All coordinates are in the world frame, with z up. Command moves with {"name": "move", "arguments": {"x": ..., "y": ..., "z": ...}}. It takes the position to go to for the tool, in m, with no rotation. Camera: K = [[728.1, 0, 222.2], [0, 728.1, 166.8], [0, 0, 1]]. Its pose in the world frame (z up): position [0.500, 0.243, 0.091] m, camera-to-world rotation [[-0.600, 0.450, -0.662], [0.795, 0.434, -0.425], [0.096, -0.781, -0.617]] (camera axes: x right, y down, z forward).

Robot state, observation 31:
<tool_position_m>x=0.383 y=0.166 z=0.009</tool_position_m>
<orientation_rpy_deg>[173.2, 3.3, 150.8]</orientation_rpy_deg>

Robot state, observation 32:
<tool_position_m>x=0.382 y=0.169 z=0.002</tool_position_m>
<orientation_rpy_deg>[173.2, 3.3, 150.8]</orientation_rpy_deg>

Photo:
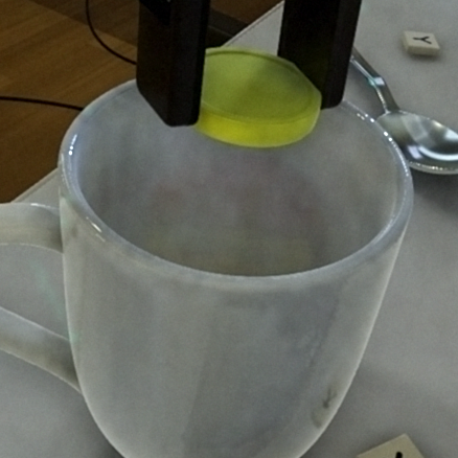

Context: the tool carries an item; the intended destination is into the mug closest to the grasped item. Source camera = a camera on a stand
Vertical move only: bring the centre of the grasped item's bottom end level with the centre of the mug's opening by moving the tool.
{"name": "move", "arguments": {"x": 0.382, "y": 0.169, "z": -0.012}}

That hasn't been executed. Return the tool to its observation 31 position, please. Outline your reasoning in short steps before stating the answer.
Now at x=0.382 y=0.169 z=0.002
Move by x=0.001 y=-0.003 z=0.007
x: 0.382 + 0.001 = 0.383
y: 0.169 - 0.003 = 0.166
z: 0.002 + 0.007 = 0.009
Answer: {"name": "move", "arguments": {"x": 0.383, "y": 0.166, "z": 0.009}}
